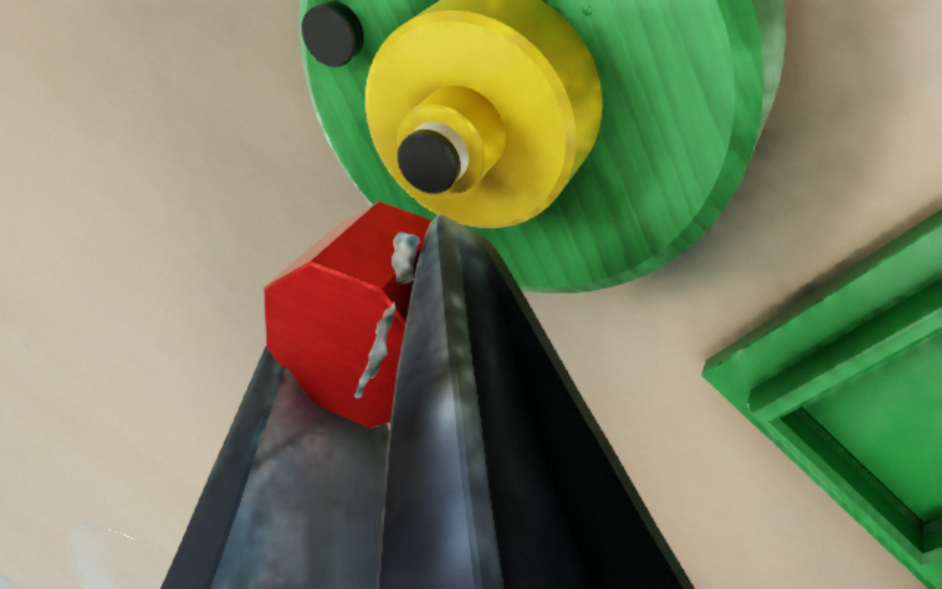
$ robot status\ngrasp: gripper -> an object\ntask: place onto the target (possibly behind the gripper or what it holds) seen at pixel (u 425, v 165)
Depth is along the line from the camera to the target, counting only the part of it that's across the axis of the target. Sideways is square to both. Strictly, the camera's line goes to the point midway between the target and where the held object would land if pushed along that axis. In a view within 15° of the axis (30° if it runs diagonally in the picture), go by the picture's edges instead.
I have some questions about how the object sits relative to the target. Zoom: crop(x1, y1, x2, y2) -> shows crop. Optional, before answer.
crop(200, 30, 520, 350)
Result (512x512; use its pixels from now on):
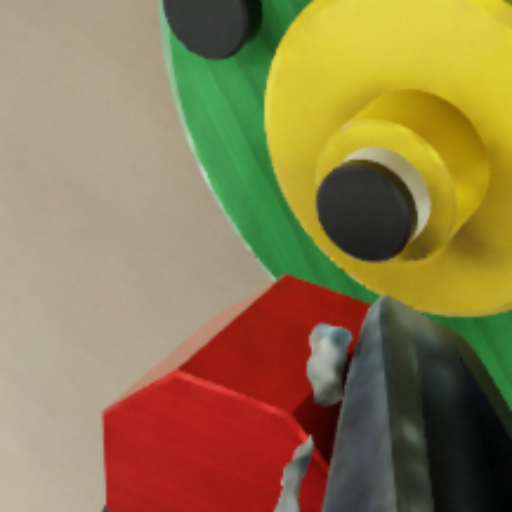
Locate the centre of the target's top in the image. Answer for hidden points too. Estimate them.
(361, 216)
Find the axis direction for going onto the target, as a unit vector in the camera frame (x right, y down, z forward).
[0.40, -0.53, 0.75]
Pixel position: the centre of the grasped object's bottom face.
(331, 402)
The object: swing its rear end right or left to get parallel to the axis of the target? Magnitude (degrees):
Right, 1°
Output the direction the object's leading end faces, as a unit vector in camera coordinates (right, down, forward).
[0.42, -0.51, 0.75]
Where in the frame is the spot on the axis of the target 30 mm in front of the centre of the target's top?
(136, 428)
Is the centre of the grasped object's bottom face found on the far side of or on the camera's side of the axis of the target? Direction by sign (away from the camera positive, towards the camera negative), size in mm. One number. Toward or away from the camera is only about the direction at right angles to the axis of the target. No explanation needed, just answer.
7.6
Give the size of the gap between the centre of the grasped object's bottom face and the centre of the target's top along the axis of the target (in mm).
8.9 mm
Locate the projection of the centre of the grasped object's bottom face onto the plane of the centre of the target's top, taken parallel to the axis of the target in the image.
(382, 344)
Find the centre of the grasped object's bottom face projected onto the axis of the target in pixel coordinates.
(304, 269)
